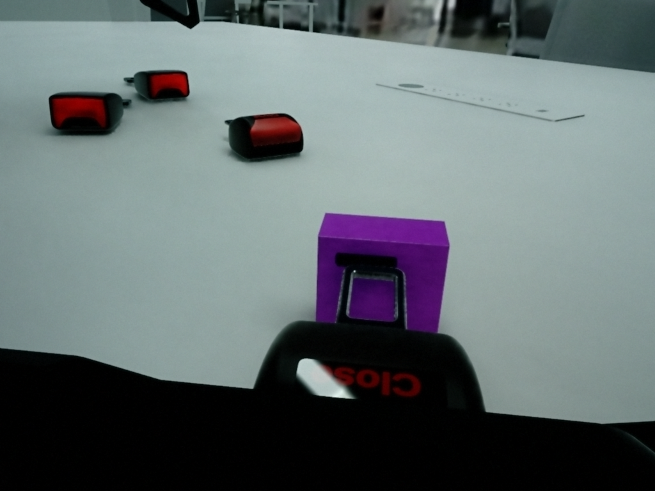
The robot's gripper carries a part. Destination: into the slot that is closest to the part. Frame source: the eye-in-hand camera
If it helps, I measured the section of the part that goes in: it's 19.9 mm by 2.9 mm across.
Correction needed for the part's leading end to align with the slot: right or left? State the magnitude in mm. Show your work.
Leading end at (374, 268), slot at (366, 261)
Gap along the axis ≈ 18.2 mm
Pushed straight in, it lands at (376, 245)
Its miss has a component of 8.7 px right
Scale that way ≈ 2.79 px/mm
Offset = 8.7 / 2.79 = 3.1 mm
Answer: 3.1 mm left

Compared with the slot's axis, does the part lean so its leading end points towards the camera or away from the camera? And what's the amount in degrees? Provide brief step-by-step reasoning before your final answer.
Leading end at (374, 268)
50 mm back along its center line: (367, 378)
If it were straight, that would be at (367, 362)
The difference has a component of 16.9 px away from the camera
At about 3.31 px/mm, that's 16.9 / 3.31 = 5.1 mm
Its rear end leans asin(5.1 / 50) = 6° that way, so its leading end points towards the camera
Answer: 6 deg towards

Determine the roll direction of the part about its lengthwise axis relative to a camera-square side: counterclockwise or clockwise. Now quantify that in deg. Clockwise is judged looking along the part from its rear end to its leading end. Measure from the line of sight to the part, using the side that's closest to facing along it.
1 deg clockwise

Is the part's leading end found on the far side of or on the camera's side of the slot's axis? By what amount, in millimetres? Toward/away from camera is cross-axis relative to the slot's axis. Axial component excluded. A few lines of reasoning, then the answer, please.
Leading end at (374, 268), slot at (366, 261)
Gap along the axis ≈ 18.2 mm
Pushed straight in, it lands at (376, 245)
Its miss has a component of 17.1 px towards the camera
Scale that way ≈ 2.5 px/mm
Offset = 17.1 / 2.5 = 6.8 mm
Answer: 6.8 mm to the camera's side
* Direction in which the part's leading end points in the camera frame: [0.11, -0.51, 0.85]
